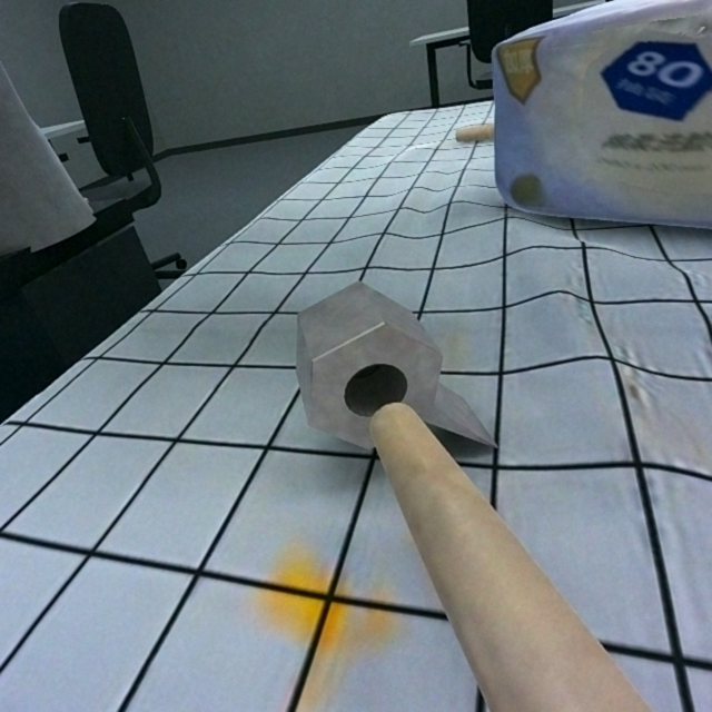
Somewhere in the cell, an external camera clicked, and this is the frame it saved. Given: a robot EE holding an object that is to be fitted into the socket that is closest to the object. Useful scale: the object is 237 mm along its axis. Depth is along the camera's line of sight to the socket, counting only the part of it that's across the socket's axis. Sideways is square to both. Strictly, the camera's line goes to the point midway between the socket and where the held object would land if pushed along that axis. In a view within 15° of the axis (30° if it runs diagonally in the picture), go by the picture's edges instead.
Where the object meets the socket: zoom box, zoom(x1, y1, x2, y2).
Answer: zoom(170, 290, 500, 620)
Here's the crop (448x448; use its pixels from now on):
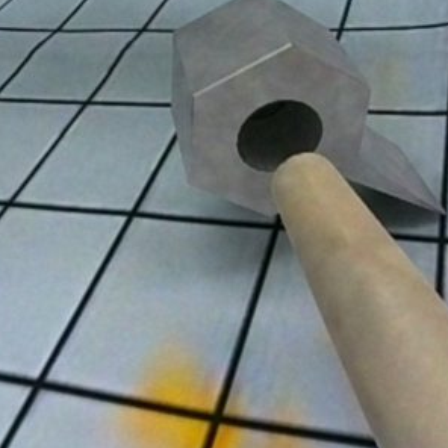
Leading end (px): (303,181)
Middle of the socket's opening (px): (280,137)
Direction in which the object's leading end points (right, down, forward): [-0.17, -0.29, 0.94]
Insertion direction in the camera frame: [-0.22, -0.50, 0.84]
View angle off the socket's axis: 38°
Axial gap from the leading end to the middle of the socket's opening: 16.4 mm
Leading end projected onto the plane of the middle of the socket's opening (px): (279,129)
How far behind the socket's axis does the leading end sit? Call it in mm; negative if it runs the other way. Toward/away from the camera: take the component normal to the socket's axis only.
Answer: -1.9
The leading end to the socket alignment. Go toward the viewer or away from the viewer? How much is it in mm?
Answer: Away, 1.9 mm
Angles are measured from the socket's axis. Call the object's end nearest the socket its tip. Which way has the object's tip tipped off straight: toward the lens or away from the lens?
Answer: Away from the lens, by 13°.
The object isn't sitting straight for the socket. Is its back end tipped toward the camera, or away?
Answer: Toward
